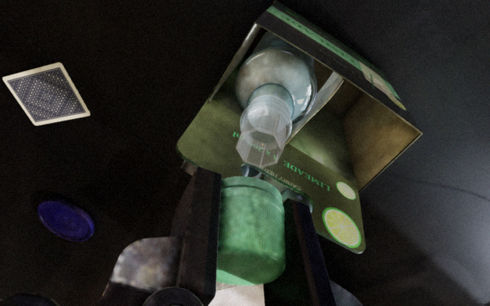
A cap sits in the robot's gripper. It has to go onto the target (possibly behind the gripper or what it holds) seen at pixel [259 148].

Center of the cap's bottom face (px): (243, 200)
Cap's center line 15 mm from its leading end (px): (240, 243)
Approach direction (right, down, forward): [0.18, -0.55, 0.82]
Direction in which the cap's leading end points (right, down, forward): [0.05, -0.72, 0.70]
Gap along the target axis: 35 mm
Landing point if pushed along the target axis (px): (259, 144)
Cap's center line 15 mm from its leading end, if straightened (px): (233, 236)
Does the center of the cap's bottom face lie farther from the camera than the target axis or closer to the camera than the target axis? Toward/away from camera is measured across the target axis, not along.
Closer
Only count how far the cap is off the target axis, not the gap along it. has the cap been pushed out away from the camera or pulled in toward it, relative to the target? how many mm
pulled in toward the camera, 2 mm
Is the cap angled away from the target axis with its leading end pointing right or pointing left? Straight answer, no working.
Left
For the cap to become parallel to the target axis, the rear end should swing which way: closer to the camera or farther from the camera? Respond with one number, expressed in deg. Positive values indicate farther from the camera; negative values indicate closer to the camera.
-10
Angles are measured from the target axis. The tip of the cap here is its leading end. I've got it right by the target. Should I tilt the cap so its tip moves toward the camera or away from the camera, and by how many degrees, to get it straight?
Tip away from the camera, 10°
